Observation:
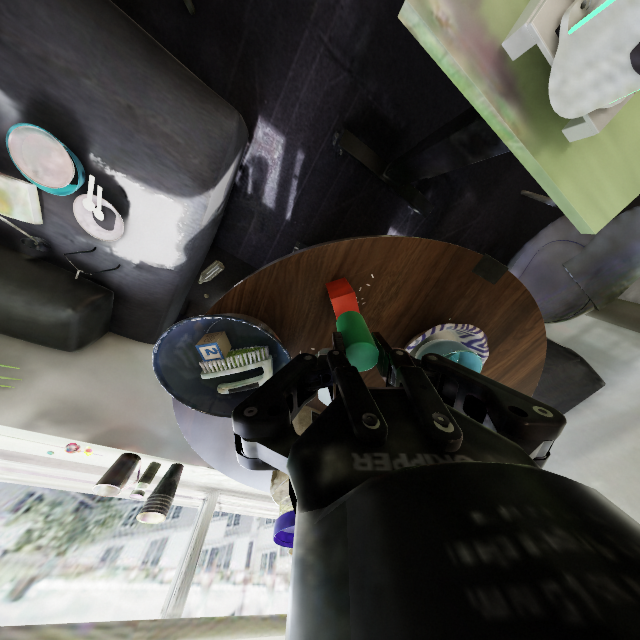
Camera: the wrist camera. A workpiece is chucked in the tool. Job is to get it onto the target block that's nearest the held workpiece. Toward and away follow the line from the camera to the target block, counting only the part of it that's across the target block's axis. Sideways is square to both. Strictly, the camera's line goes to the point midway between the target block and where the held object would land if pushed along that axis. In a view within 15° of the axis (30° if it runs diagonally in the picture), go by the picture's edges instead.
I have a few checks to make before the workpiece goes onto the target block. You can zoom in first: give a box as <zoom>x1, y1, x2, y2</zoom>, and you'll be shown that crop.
<zoom>310, 260, 410, 360</zoom>
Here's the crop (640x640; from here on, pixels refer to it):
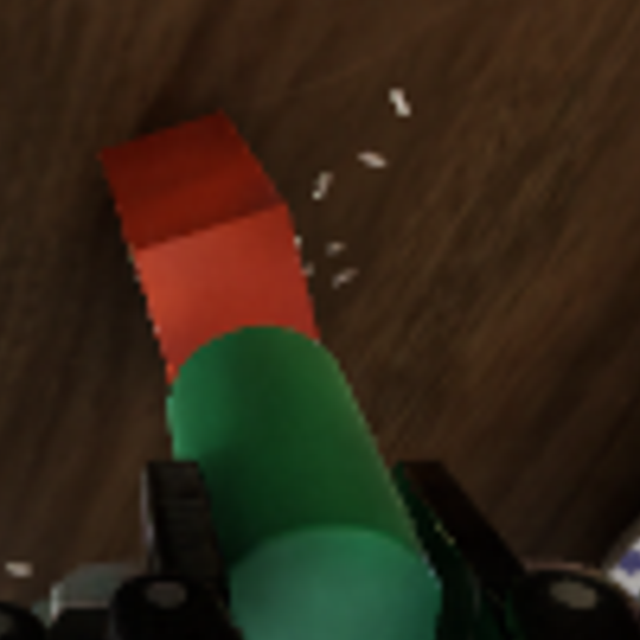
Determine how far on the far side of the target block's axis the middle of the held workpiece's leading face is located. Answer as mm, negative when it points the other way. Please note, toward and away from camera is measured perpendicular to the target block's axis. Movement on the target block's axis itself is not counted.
+5.0
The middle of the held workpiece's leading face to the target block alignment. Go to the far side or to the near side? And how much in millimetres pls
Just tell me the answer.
5.0 mm to the near side
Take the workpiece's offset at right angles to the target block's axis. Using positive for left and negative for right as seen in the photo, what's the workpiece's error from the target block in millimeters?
+3.0 mm
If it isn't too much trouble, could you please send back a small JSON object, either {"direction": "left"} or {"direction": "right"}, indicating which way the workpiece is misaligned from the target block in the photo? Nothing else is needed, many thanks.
{"direction": "left"}
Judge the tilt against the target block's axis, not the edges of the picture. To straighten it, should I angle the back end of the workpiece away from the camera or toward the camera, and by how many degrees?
Away from the camera, 3 degrees
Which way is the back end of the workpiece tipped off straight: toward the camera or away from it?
The back end is tipped toward the camera.
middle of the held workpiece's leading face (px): [256, 402]
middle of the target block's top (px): [228, 298]
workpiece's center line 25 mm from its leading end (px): [280, 482]
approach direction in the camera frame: [-0.07, -0.47, 0.88]
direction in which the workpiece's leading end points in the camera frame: [0.00, -0.45, 0.89]
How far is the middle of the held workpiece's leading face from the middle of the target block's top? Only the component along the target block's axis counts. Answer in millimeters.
Unclear at this size: probably 17 to 41 mm. A closer look would help.
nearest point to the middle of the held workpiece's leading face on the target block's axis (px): [262, 371]
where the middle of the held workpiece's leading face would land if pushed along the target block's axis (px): [223, 327]
